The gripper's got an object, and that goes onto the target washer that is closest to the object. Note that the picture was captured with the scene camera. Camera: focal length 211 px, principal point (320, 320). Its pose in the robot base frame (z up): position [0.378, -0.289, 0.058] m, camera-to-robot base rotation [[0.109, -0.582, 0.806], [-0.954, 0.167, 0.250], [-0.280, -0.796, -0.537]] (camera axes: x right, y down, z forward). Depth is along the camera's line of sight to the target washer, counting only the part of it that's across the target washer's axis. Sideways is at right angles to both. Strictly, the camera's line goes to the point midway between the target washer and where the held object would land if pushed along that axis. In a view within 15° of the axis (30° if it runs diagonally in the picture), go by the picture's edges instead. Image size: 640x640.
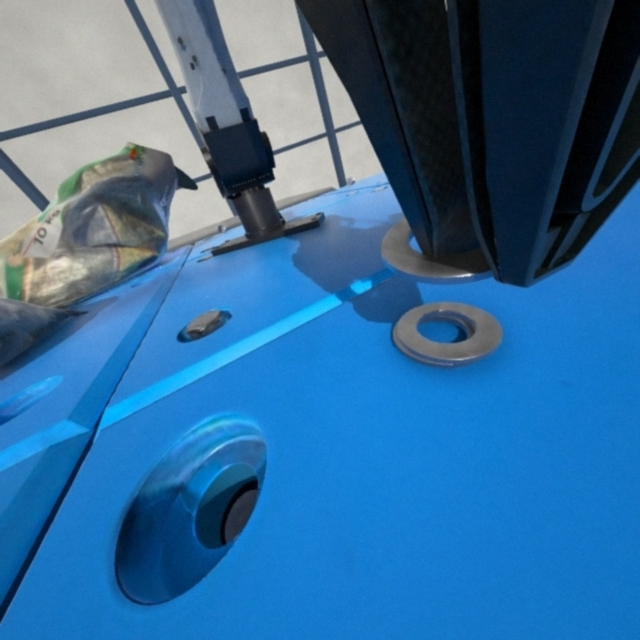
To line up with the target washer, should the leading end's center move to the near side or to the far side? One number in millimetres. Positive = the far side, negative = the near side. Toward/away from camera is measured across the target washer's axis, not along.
+8

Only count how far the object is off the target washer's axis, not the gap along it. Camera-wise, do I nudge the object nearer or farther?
farther

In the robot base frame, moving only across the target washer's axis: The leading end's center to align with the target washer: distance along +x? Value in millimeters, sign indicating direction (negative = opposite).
+7

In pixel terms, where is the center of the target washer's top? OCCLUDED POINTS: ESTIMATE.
(444, 324)

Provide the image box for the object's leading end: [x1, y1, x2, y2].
[382, 206, 539, 285]

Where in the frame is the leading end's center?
(449, 241)

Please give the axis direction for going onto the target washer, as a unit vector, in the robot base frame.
[0.00, 0.00, -1.00]

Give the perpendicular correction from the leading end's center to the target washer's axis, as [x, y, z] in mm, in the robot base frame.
[7.1, -2.4, 0.0]

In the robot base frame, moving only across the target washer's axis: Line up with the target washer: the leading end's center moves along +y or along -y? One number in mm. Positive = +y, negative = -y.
-2

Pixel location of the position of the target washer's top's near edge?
(442, 357)

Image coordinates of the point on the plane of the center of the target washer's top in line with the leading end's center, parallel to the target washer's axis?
(444, 340)

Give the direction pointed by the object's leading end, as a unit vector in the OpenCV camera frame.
[0.35, 0.63, 0.69]

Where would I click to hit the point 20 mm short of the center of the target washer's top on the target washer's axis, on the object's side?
(446, 269)

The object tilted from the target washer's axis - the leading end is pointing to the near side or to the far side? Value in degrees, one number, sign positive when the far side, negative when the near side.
+13

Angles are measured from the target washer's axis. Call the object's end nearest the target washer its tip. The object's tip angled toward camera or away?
away

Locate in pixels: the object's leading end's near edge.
(446, 285)
